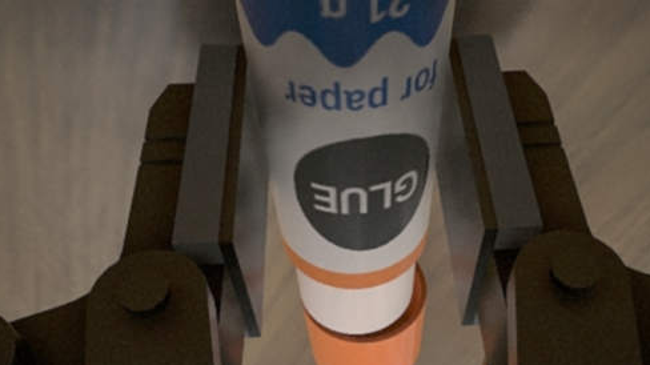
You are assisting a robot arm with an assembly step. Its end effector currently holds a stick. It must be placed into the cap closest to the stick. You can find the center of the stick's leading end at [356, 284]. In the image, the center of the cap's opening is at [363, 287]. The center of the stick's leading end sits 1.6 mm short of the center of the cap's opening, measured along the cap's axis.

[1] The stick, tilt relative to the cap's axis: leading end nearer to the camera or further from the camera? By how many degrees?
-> 1° further

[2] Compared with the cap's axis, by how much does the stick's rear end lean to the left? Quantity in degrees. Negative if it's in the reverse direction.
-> -1

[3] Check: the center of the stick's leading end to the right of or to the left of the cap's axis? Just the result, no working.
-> left

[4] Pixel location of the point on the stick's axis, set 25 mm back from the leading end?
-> [353, 212]

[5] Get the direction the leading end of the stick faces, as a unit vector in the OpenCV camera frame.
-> [-0.01, 0.54, 0.84]

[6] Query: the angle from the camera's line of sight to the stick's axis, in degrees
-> 33

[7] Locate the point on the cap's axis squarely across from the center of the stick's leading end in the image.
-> [363, 283]

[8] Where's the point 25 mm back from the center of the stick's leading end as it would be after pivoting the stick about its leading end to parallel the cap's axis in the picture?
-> [352, 210]

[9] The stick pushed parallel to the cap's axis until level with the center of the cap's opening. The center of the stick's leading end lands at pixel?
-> [356, 288]

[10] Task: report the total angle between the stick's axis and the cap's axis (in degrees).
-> 1
